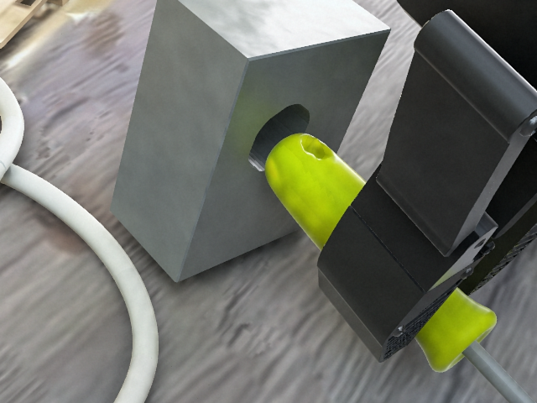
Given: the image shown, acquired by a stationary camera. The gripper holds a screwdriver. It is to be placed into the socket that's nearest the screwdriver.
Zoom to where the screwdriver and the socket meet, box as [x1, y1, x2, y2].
[190, 80, 350, 240]
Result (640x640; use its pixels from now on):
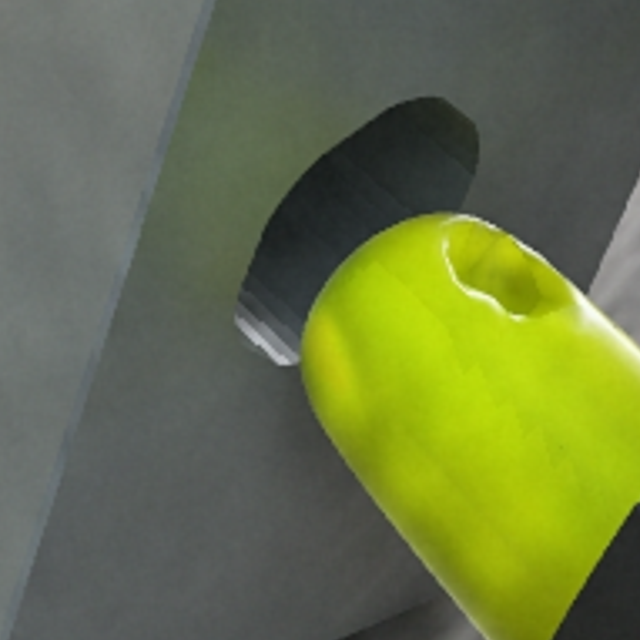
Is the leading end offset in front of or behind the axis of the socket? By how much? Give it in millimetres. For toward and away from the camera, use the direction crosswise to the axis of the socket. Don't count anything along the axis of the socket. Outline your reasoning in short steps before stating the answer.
Leading end at (362, 271), socket at (359, 233)
Gap along the axis ≈ 0.6 mm
Pushed straight in, it lands at (358, 267)
Its miss has a component of 21.5 px away from the viewer
Scale that way ≈ 5.67 px/mm
Offset = 21.5 / 5.67 = 3.8 mm
So: behind, 3.8 mm
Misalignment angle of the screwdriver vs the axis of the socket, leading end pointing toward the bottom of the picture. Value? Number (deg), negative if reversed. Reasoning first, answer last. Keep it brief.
Leading end at (362, 271)
20 mm back along its center line: (515, 433)
If it were straight, that would be at (524, 415)
The difference has a component of 20.1 px toward the bottom of the picture
At about 12.28 px/mm, that's 20.1 / 12.28 = 1.6 mm
Its back end leans asin(1.6 / 20) = 5° that way, so its leading end points toward the top of the picture
So: -5
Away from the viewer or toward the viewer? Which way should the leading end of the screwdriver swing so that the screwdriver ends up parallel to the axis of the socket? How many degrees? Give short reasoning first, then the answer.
Leading end at (362, 271)
20 mm back along its center line: (515, 433)
If it were straight, that would be at (524, 415)
The difference has a component of 6.2 px away from the viewer
At about 4.99 px/mm, that's 6.2 / 4.99 = 1.2 mm
Its back end leans asin(1.2 / 20) = 3° that way, so its leading end points toward the viewer
So: away, 3°
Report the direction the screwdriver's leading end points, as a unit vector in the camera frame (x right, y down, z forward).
[-0.62, -0.69, 0.38]
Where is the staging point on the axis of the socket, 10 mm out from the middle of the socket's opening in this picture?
(440, 304)
